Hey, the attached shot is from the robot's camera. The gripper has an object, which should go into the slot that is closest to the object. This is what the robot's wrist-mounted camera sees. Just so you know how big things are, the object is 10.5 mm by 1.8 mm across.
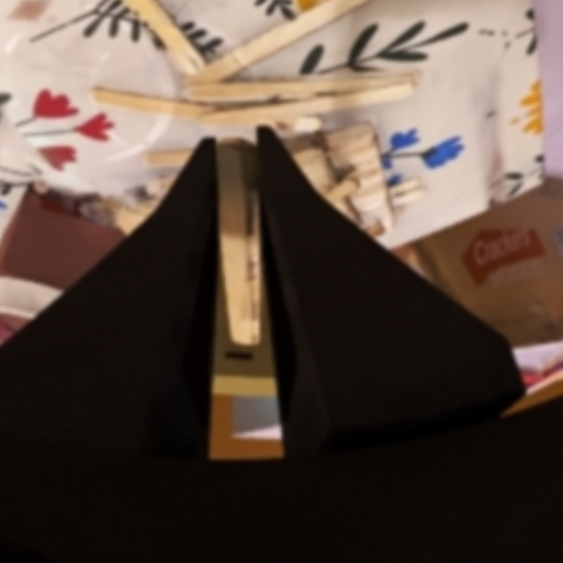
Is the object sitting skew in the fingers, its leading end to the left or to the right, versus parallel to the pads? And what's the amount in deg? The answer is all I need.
0°
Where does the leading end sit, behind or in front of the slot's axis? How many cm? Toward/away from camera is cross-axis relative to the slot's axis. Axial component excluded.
In front, 0.57 cm
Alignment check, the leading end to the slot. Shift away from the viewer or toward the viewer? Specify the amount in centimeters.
Away, 0.57 cm
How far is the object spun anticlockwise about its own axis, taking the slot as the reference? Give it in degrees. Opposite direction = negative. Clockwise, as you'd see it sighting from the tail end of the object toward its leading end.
-9
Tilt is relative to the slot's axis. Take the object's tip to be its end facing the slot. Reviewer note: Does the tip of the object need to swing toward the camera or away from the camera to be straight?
The tip needs to swing 5° toward the camera.
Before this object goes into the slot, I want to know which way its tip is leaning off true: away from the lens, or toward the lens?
Away from the lens
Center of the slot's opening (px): (239, 355)
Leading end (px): (245, 342)
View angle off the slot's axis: 22°
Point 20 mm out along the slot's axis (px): (245, 339)
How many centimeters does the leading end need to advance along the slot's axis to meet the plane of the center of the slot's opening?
Unclear at this size: roughly 2.10 to 4.70 cm. A closer look would help.
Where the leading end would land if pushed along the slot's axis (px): (236, 366)
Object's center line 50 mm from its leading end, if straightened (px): (266, 285)
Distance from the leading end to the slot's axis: 0.58 cm
